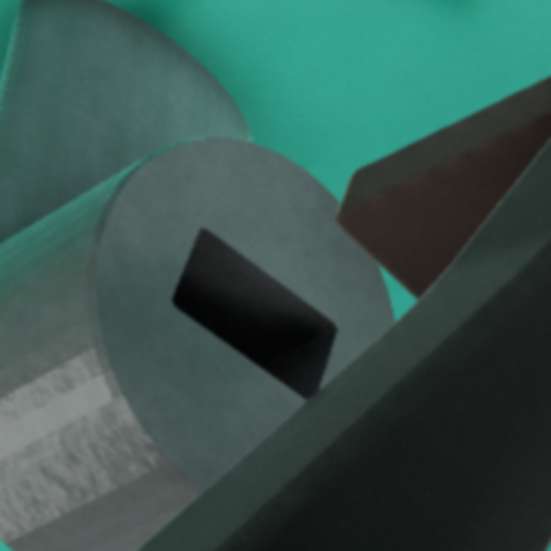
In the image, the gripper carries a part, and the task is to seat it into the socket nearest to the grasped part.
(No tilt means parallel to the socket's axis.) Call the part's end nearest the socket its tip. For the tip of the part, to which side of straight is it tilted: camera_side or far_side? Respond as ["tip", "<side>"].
["tip", "camera_side"]

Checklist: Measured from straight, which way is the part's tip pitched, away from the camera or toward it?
The tip is pitched 3° toward the camera.

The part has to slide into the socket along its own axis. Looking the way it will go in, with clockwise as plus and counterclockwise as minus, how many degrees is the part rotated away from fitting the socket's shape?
+3°

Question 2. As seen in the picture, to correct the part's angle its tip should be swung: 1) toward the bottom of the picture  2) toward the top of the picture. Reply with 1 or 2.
1

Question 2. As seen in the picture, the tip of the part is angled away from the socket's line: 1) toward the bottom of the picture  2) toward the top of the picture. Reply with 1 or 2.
2
